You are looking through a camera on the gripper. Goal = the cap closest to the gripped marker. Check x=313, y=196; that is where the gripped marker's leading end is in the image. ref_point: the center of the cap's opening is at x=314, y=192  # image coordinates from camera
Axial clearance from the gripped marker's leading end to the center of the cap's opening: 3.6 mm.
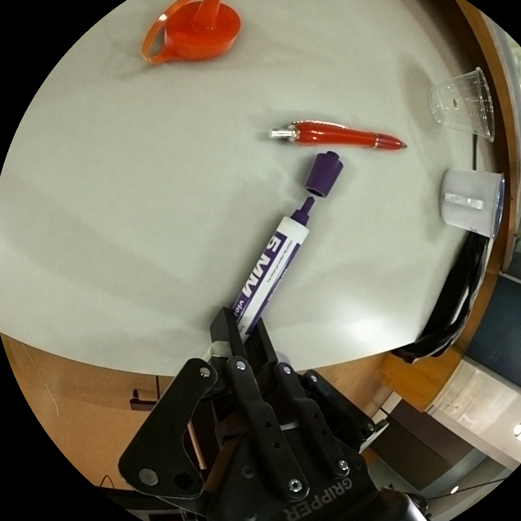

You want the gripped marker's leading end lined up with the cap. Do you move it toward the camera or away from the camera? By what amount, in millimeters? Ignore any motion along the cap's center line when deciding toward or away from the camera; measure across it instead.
Unclear from this view: probably between 5.0 mm toward and 7.0 mm away. A closer look or another angle would help.
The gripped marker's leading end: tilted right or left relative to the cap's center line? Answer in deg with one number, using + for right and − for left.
5
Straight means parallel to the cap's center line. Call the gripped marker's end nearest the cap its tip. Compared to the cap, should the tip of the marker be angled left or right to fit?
Left.
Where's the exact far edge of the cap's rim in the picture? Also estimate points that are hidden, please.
x=314, y=194
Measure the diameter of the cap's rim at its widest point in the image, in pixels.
18
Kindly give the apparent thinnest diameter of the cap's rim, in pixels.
4
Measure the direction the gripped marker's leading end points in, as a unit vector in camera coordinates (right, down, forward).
[0.50, -0.86, -0.04]
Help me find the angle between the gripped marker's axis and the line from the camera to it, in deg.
76
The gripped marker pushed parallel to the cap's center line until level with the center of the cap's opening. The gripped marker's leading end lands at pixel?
x=315, y=191
